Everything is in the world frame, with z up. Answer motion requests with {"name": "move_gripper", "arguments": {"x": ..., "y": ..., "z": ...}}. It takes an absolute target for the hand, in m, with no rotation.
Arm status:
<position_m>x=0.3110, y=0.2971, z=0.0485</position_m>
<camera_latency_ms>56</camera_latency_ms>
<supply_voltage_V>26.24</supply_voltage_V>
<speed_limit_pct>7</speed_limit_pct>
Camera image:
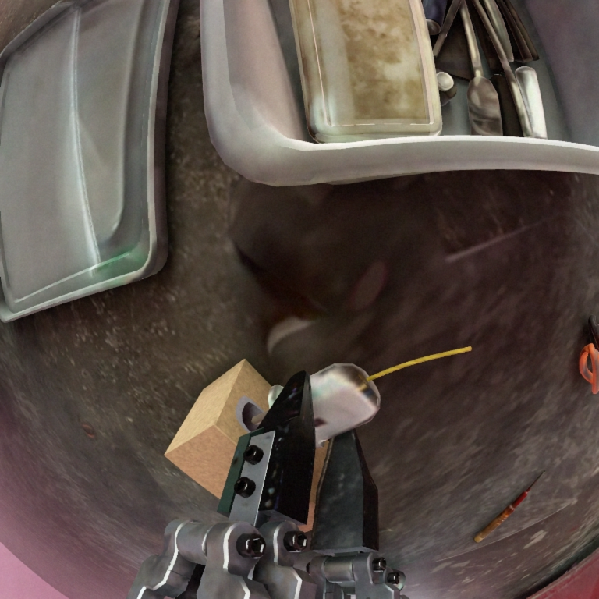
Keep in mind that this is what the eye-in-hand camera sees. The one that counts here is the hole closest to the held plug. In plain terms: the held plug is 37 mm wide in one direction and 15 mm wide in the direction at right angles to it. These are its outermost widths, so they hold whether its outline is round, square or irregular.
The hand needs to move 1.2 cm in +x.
{"name": "move_gripper", "arguments": {"x": 0.3230, "y": 0.2971, "z": 0.0485}}

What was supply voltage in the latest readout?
26.24 V
